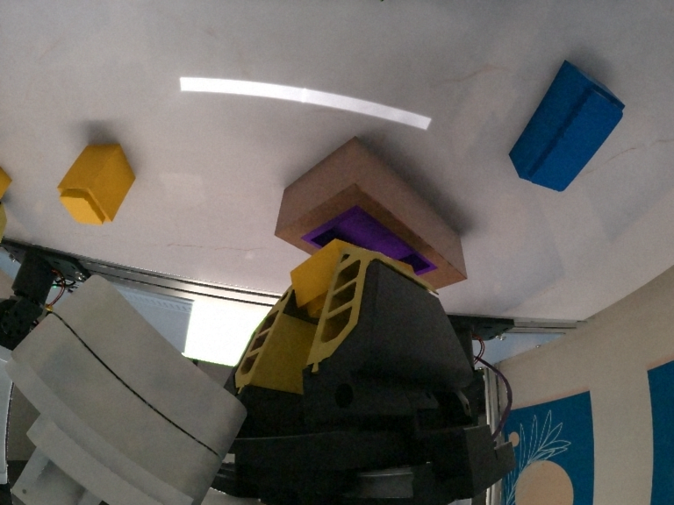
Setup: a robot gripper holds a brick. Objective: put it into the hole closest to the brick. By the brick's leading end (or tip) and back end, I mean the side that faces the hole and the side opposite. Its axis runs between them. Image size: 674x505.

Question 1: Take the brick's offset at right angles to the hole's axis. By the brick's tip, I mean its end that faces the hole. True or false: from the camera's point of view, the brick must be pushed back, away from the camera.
True
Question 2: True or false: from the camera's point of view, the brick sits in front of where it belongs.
True
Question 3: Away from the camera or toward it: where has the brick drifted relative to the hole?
Toward it
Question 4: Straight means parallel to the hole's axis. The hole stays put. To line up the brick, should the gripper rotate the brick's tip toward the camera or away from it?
Rotate the tip 4° away from the camera.
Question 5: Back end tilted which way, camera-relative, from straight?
Away from the camera.
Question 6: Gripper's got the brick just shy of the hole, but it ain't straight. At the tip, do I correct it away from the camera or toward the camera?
Away
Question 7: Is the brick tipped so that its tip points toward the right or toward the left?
Its tip points toward the left.
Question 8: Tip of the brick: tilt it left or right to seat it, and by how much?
Right by 16°
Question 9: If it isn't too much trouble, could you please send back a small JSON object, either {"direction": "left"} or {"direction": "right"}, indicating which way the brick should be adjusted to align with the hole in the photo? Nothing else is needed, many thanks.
{"direction": "right"}
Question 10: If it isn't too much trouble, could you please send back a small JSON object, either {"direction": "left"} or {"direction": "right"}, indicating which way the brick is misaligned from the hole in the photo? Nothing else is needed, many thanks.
{"direction": "left"}
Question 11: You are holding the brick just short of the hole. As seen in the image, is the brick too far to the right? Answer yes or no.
No
